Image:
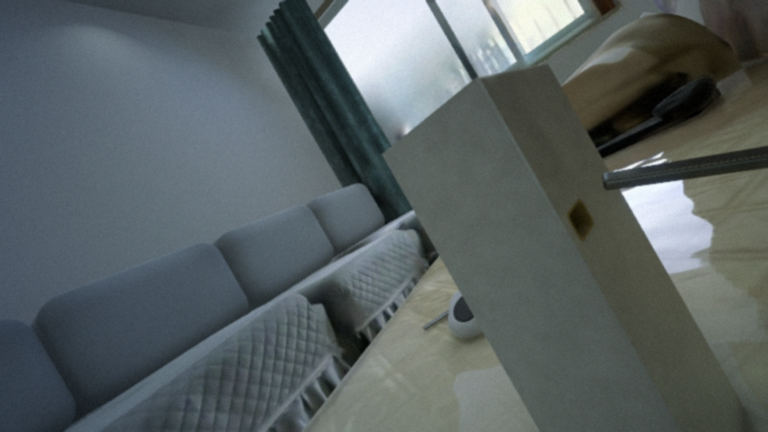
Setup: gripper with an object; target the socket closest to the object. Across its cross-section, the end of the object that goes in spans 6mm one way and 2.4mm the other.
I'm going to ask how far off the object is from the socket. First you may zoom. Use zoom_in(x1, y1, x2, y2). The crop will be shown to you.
zoom_in(498, 60, 768, 330)
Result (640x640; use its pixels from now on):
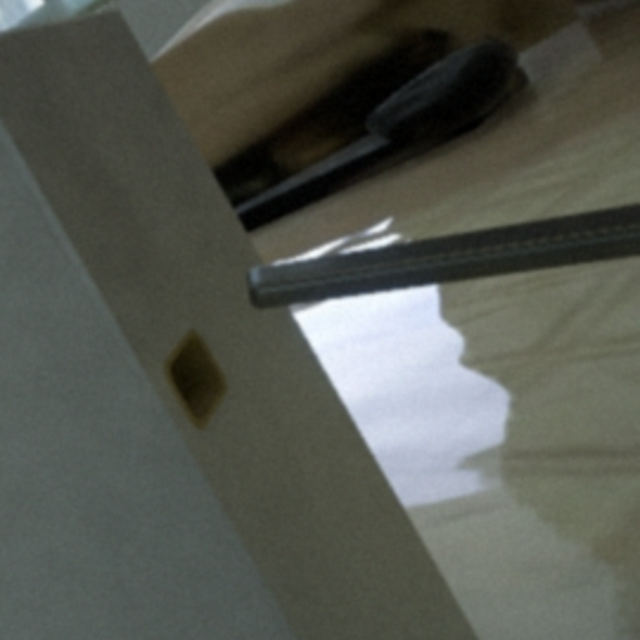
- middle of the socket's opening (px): (196, 377)
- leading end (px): (248, 289)
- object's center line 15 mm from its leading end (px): (481, 253)
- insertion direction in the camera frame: [-0.58, 0.33, 0.75]
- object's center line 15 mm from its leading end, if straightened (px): (468, 205)
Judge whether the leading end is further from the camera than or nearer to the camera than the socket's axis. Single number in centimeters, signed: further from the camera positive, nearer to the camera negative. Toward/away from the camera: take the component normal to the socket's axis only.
0.38
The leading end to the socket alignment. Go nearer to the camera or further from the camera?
nearer
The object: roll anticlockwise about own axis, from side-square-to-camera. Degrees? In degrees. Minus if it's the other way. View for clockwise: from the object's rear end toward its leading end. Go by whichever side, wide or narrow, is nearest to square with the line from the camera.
17
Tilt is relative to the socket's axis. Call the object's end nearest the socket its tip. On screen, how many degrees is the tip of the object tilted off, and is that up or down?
14°, up
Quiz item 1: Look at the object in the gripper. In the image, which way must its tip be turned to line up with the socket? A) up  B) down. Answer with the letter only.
B
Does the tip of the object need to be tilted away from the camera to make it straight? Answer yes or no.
yes
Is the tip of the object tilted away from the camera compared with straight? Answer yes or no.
no
